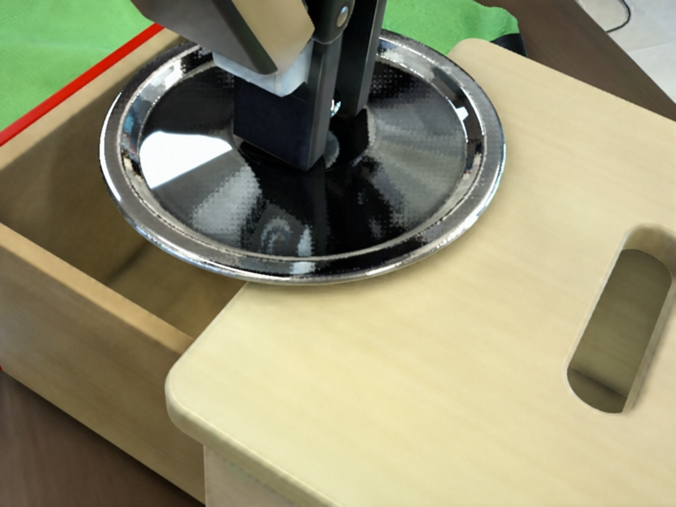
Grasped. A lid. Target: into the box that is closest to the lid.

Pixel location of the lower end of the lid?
[303, 136]

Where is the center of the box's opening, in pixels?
[266, 179]

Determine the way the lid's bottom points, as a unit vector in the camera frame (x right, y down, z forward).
[-0.02, 0.67, 0.75]

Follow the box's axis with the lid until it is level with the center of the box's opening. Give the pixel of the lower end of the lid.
[297, 188]

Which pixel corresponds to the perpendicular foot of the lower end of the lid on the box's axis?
[270, 127]

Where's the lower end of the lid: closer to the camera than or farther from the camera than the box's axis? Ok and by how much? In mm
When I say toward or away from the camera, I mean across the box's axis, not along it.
Closer, 2.1 mm

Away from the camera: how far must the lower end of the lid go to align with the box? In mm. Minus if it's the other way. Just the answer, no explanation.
2.1

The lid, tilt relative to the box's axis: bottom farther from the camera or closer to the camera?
Closer

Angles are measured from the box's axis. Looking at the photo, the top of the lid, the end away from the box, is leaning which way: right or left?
left

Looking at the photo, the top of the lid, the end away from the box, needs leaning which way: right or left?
right
